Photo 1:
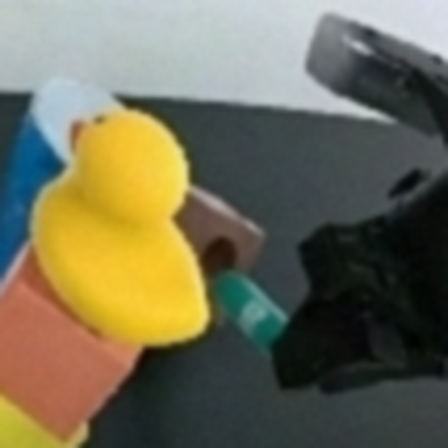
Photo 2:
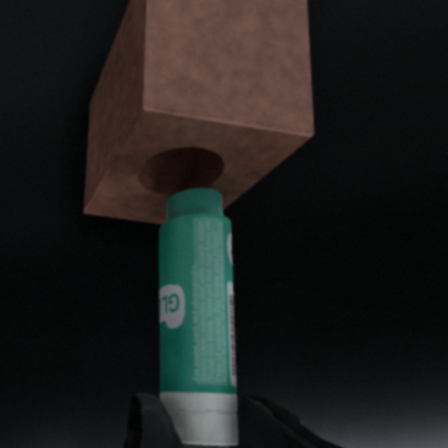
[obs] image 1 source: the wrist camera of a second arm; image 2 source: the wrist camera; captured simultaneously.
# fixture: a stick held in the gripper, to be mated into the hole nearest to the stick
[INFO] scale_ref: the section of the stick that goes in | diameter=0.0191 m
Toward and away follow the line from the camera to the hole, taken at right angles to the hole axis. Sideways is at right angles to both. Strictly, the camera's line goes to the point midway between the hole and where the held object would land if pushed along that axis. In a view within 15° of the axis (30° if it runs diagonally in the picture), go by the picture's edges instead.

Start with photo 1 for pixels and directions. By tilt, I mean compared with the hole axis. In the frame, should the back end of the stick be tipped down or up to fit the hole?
up

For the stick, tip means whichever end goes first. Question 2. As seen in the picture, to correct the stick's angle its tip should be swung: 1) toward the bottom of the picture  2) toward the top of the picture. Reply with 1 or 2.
1

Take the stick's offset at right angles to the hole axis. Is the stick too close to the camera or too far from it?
Too far

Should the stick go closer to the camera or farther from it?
Closer

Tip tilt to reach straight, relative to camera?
3° away from the camera.

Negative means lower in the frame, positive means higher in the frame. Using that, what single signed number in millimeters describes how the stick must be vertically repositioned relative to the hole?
+8.1 mm
